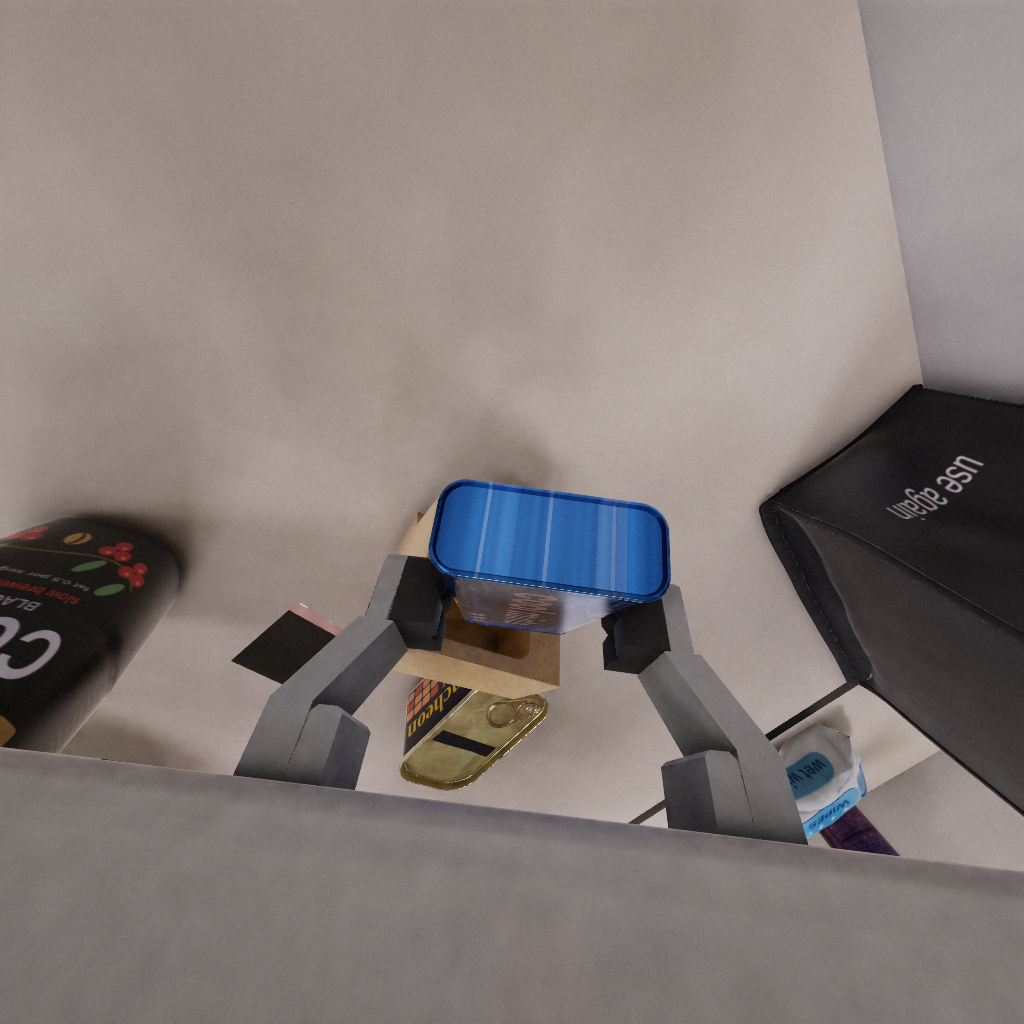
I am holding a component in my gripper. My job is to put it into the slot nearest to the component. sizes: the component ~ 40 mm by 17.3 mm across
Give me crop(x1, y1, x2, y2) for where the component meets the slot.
crop(270, 230, 820, 780)
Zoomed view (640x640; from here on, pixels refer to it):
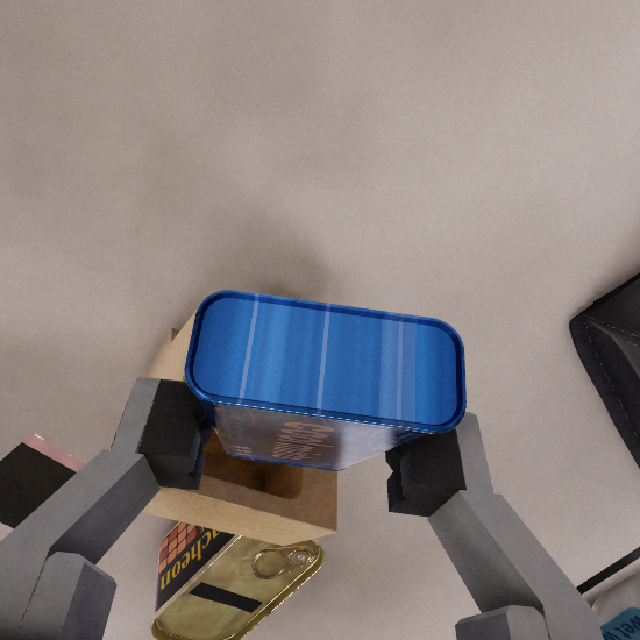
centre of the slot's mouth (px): (253, 461)
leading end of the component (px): (287, 435)
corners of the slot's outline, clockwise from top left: (203, 418), (303, 452), (300, 503), (192, 471)
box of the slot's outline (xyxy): [192, 418, 303, 503]
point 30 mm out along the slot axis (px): (302, 433)
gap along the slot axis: 22.1 mm
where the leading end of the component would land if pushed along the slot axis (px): (253, 455)
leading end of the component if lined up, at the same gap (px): (288, 441)
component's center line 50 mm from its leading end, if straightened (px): (406, 367)
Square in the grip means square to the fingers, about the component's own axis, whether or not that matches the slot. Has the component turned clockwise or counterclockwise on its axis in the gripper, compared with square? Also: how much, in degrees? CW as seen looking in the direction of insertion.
clockwise, 1°
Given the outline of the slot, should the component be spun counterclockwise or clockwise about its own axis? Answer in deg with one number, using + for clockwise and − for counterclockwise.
3
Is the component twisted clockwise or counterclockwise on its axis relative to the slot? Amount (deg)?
counterclockwise, 3°
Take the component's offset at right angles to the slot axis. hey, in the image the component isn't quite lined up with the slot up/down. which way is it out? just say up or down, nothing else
up
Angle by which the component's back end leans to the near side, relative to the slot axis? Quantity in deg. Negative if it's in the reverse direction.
31
